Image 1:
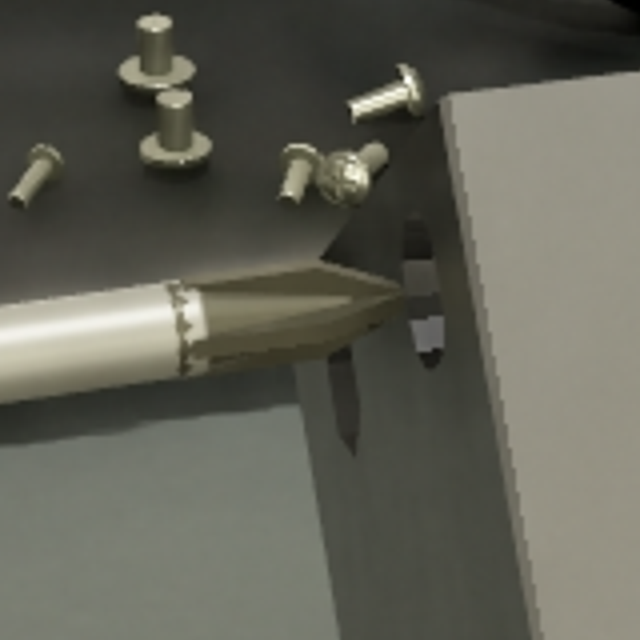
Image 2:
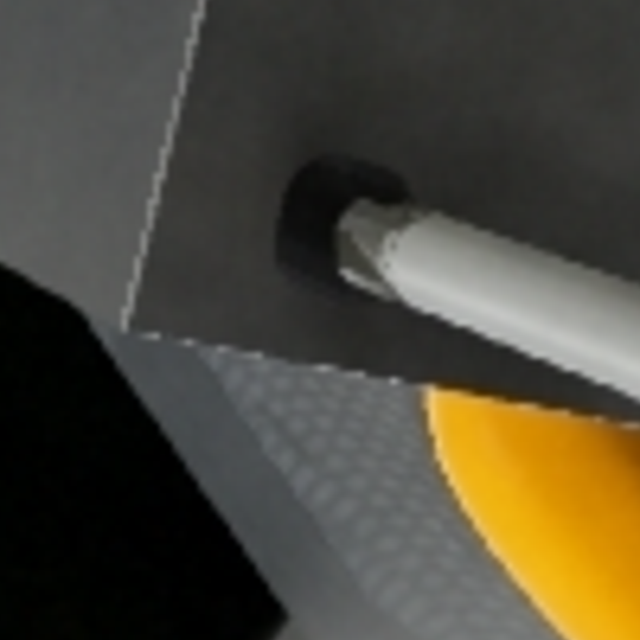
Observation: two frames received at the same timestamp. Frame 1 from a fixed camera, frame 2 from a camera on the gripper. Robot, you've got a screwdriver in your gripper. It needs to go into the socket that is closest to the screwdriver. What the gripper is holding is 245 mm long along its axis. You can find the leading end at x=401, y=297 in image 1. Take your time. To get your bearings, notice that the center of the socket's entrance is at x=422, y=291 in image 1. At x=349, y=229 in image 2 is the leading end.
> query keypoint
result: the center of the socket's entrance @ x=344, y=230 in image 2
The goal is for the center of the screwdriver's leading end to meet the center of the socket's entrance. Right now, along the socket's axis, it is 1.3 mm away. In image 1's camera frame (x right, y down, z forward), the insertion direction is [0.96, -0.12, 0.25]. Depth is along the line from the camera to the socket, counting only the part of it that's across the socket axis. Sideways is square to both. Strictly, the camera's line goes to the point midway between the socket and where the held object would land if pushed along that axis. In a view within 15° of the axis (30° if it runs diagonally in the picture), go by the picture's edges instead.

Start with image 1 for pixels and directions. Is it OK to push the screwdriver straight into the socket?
Yes. It's lined up and straight, so slide it straight in.
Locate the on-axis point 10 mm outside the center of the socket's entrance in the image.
x=256, y=313
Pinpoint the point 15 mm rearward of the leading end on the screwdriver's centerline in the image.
x=150, y=333
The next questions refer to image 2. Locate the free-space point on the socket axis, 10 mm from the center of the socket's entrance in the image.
x=399, y=253
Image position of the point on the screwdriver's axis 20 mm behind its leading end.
x=470, y=276
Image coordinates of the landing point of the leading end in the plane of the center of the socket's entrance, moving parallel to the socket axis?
x=342, y=226
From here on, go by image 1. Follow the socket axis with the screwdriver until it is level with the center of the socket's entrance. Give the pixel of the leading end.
x=423, y=294
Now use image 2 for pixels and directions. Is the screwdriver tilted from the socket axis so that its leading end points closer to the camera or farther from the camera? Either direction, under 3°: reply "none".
none
